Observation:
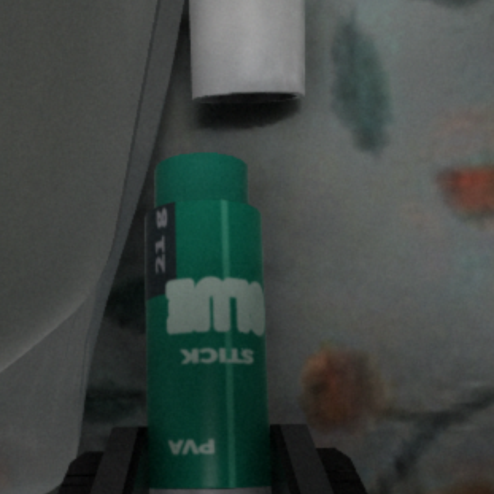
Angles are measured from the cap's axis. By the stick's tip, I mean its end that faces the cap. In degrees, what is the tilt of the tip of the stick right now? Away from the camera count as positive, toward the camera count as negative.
+20°
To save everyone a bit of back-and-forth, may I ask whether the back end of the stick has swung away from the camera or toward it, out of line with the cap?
Toward
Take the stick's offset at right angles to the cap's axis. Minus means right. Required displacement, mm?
-10.3 mm
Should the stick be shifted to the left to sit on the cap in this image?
No
